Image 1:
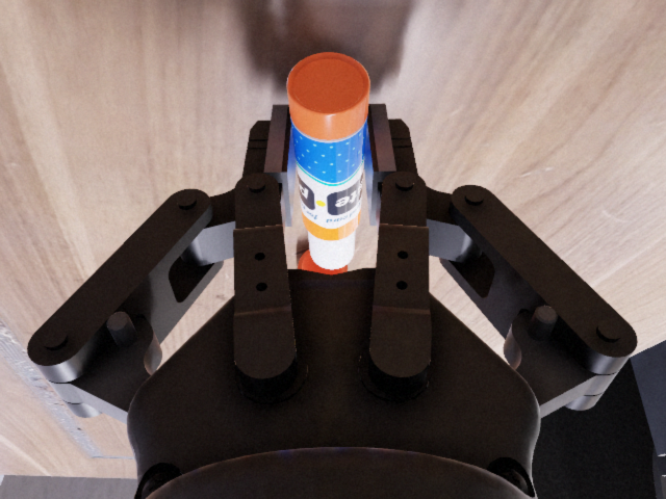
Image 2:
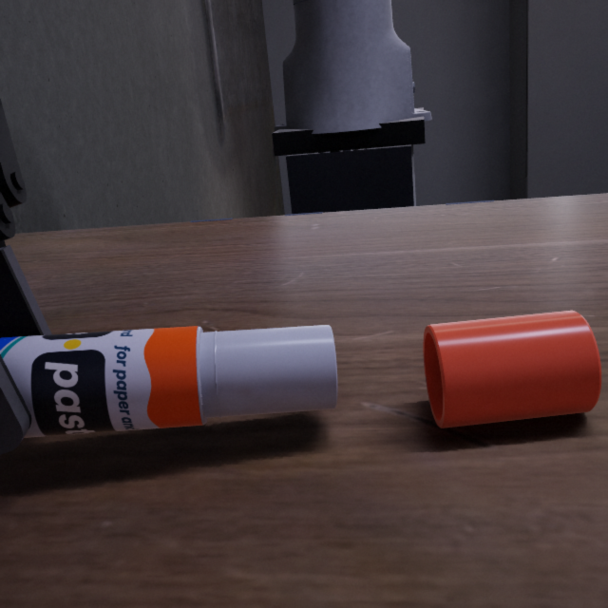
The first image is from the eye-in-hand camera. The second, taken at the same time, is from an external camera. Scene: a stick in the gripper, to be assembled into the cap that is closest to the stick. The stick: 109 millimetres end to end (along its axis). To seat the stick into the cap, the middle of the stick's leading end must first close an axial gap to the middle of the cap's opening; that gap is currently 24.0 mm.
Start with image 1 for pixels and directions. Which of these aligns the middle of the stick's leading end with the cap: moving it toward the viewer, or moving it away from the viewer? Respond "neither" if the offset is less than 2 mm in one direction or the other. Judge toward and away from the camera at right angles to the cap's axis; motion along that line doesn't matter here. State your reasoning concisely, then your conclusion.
Image 1: leading end at [332, 249], cap at [322, 266]
Image 2: leading end at [332, 366], cap at [433, 376]
Let g be the gap along the axis, d the offset away from image 1's camera, and s the offset to the right in image 1
s ≈ 3.7 mm
In image 1 it looks 8.3 mm out along the axis: 0.48 g + 0.88 d - 0.01 s = 8.3
In image 2 it looks 23.9 mm out along the axis: 0.99 g + 0.08 d + 0.14 s = 23.9
Solving: g = 23.9 mm, d = -3.6 mm
So: away

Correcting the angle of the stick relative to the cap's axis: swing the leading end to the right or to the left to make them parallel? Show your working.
Leading end at [332, 249]
50 mm back along its center line: [330, 191]
If it were straight, that would be at [338, 184]
The difference has a component of 6.8 px to the left
At about 2.61 px/mm, that's 6.8 / 2.61 = 2.6 mm
Its tail end leans asin(2.6 / 50) = 3° that way, so its leading end points to the right
So: left

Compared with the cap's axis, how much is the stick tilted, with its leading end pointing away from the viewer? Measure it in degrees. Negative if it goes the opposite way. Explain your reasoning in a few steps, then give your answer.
If it were straight, the stick would be seen about 30° from end-on
It's seen about 26° from end-on
Its tail end leans 30 - 26 = 4° toward the viewer, so its leading end points away from the viewer
So: +4
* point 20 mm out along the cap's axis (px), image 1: [324, 246]
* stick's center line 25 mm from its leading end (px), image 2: [230, 373]
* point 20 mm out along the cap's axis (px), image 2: [351, 384]
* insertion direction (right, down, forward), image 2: [0.99, -0.11, -0.01]
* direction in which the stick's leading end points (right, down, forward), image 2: [1.00, -0.06, 0.07]
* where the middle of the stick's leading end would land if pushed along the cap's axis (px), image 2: [429, 356]
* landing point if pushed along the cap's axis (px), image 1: [329, 273]
